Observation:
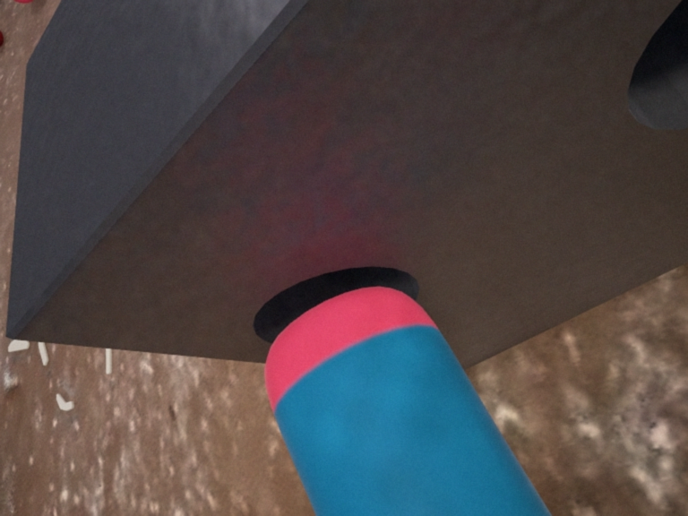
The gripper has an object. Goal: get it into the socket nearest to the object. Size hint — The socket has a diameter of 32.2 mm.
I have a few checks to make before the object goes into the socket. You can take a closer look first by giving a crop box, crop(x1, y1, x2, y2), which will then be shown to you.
crop(140, 126, 530, 516)
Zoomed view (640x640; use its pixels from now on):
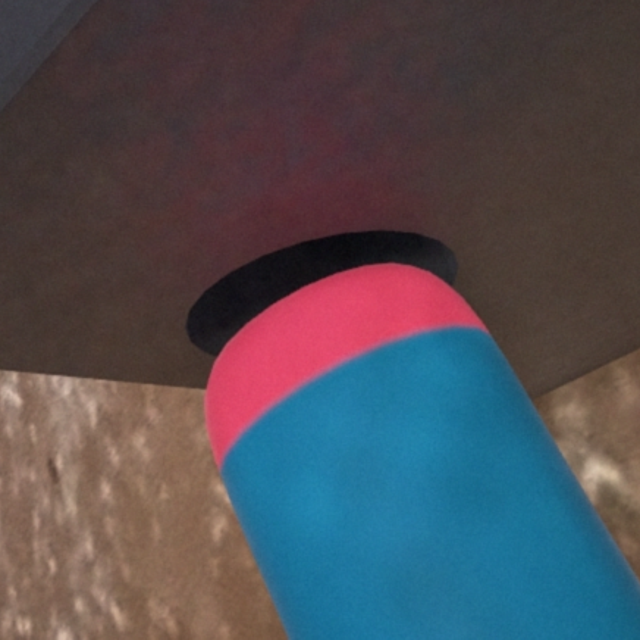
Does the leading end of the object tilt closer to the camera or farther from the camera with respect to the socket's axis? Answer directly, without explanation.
Farther
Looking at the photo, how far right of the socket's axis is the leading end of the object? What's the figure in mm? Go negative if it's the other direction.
-1.3
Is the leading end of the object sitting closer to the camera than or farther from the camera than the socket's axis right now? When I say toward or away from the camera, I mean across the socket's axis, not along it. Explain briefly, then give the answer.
Leading end at (319, 330), socket at (324, 304)
Gap along the axis ≈ 4.5 mm
Pushed straight in, it lands at (310, 294)
Its miss has a component of 12.3 px closer to the camera
Scale that way ≈ 3.6 px/mm
Offset = 12.3 / 3.6 = 3.4 mm
Final answer: Closer
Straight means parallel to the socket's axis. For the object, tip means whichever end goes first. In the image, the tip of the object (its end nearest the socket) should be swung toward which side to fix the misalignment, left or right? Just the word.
right
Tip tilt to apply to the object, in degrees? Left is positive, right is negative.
-12°
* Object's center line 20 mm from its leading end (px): (403, 496)
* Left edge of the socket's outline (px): (188, 339)
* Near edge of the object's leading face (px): (303, 275)
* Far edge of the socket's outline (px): (336, 352)
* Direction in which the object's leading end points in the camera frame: [-0.42, -0.76, 0.49]
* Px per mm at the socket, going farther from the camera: 3.5
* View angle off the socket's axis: 66°
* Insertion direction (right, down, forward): [-0.24, -0.84, 0.49]
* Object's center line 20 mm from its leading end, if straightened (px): (365, 512)
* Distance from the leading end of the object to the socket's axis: 3.7 mm
